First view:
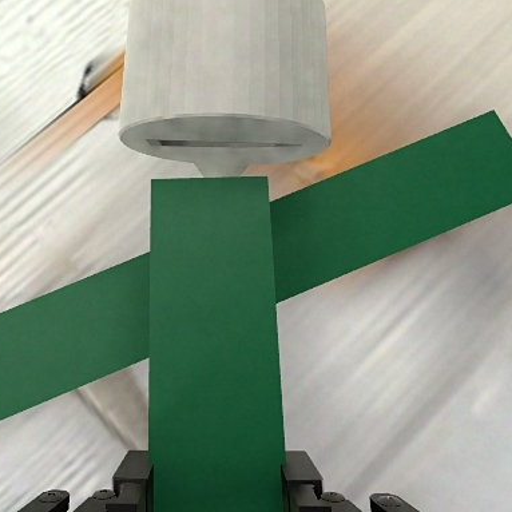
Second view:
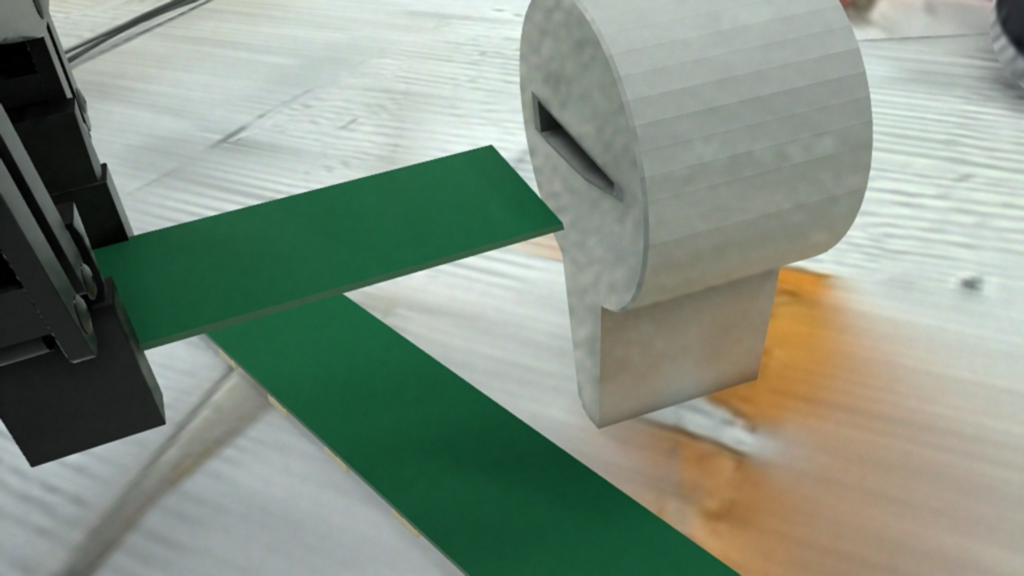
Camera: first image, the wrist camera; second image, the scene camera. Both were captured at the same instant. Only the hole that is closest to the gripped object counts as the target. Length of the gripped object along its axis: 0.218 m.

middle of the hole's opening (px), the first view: [222, 145]
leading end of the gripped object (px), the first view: [209, 177]
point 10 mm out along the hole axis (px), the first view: [221, 183]
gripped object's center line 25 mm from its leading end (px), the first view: [211, 277]
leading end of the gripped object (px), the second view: [526, 188]
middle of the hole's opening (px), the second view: [573, 154]
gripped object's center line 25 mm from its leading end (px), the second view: [385, 226]
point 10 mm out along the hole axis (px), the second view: [516, 168]
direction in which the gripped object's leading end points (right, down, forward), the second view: [0.92, -0.28, 0.26]
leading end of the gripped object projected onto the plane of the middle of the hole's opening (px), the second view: [567, 178]
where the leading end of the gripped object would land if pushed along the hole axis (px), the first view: [209, 149]

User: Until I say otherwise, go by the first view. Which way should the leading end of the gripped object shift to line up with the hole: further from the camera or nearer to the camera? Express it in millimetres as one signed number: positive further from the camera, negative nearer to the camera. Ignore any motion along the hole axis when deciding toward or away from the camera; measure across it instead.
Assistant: -6.2

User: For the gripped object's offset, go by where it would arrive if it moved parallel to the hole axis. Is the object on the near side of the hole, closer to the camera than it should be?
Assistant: No

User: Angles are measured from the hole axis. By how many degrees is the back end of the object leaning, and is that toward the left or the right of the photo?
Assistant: 3°, toward the right.

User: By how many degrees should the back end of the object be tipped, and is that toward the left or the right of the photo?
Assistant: 3°, toward the left.

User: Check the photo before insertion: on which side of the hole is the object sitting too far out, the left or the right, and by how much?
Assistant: The left, 3.3 mm

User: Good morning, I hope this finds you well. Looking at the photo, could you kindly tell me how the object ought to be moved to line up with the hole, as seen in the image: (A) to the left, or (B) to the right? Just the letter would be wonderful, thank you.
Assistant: B

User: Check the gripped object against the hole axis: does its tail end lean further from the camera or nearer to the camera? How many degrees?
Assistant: 0 degrees
